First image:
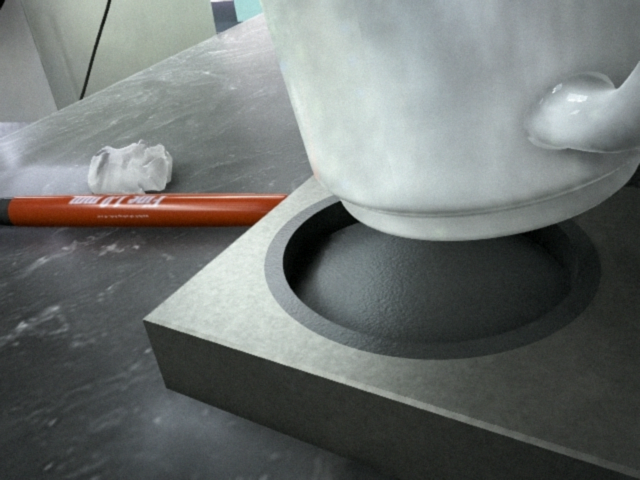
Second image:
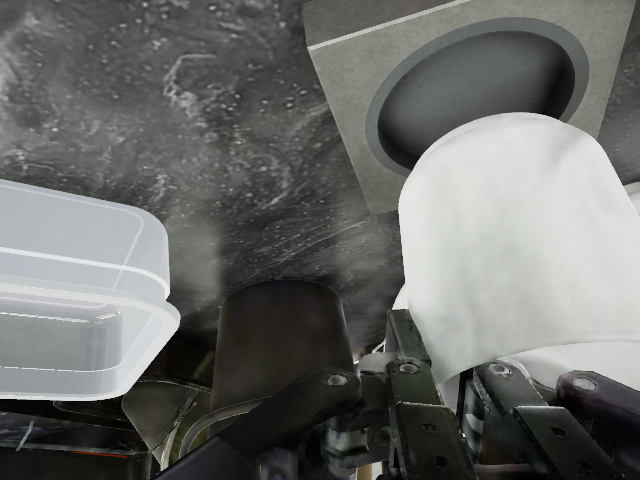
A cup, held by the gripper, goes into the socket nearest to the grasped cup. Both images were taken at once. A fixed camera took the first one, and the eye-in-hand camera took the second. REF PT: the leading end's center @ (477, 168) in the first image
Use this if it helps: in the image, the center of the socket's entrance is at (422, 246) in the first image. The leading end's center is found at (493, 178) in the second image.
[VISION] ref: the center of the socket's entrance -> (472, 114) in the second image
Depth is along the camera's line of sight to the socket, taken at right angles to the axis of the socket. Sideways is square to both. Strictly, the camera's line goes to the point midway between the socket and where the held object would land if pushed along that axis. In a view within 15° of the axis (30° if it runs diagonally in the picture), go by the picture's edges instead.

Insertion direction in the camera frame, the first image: [0.10, 0.85, 0.51]
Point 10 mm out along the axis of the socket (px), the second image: (479, 133)
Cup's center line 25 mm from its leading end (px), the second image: (507, 227)
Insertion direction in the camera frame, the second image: [-0.09, -0.85, 0.51]
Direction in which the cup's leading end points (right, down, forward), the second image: [0.01, -0.79, 0.62]
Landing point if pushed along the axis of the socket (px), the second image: (478, 134)
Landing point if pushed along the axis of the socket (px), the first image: (472, 251)

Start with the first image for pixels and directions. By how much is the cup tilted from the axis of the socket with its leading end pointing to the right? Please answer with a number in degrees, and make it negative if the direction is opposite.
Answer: +9

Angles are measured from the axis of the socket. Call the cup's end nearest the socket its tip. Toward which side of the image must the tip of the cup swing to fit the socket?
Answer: Left

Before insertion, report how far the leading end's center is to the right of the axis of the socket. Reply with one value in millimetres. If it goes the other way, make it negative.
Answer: +13.1

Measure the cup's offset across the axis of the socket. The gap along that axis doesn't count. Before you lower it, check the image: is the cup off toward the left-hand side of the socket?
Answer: No

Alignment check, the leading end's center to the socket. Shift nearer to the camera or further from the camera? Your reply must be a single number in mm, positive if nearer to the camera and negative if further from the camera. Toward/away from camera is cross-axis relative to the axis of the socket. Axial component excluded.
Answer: -1.8
